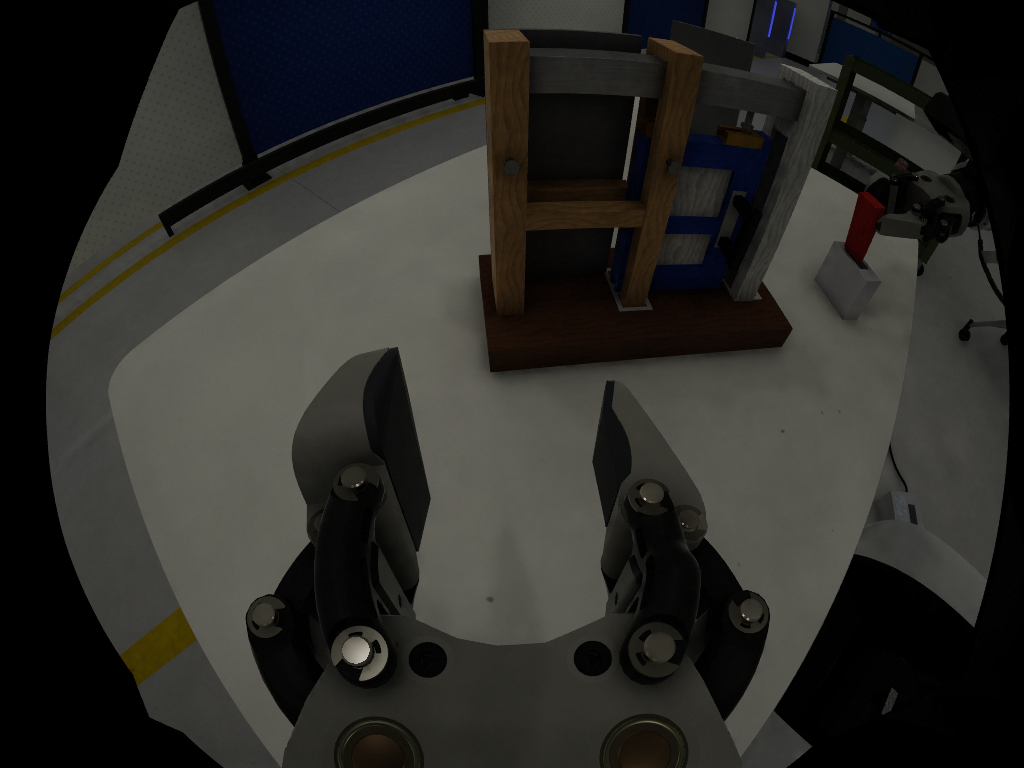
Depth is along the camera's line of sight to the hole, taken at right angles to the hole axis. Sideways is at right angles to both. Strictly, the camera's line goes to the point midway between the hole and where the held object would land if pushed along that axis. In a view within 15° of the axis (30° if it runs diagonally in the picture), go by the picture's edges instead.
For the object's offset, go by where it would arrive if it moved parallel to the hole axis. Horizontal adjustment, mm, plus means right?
5.2 mm

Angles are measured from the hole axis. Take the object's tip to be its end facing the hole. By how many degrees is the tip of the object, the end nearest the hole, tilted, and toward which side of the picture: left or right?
6.5° to the right
